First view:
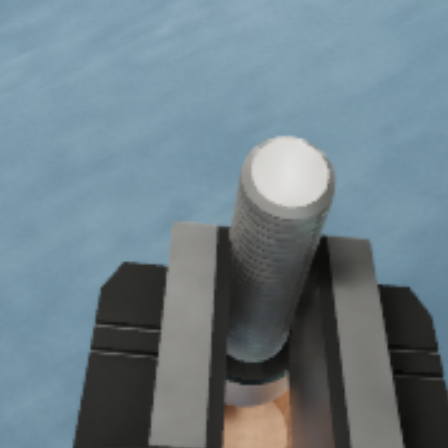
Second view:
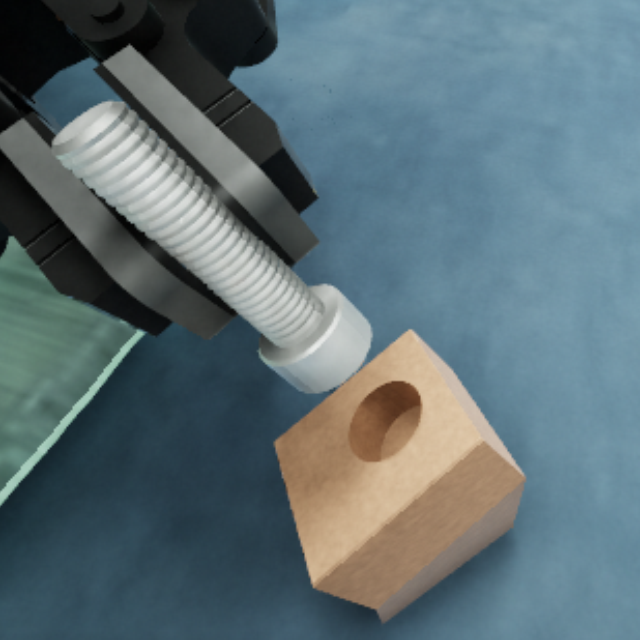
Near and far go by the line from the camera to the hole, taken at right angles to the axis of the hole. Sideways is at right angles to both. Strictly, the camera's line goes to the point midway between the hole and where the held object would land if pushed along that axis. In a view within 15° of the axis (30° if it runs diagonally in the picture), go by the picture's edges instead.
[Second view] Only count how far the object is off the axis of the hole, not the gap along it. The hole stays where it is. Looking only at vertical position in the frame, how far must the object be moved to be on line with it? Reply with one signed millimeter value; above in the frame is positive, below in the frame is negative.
-3.6 mm
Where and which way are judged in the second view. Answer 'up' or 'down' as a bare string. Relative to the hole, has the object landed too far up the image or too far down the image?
up
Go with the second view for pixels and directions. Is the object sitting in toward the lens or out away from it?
in
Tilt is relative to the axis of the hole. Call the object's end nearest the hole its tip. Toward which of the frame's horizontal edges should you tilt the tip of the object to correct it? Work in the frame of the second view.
Toward the top edge
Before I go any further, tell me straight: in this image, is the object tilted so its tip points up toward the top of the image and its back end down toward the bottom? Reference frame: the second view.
No
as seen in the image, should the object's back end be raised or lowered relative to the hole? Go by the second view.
it should be lowered.
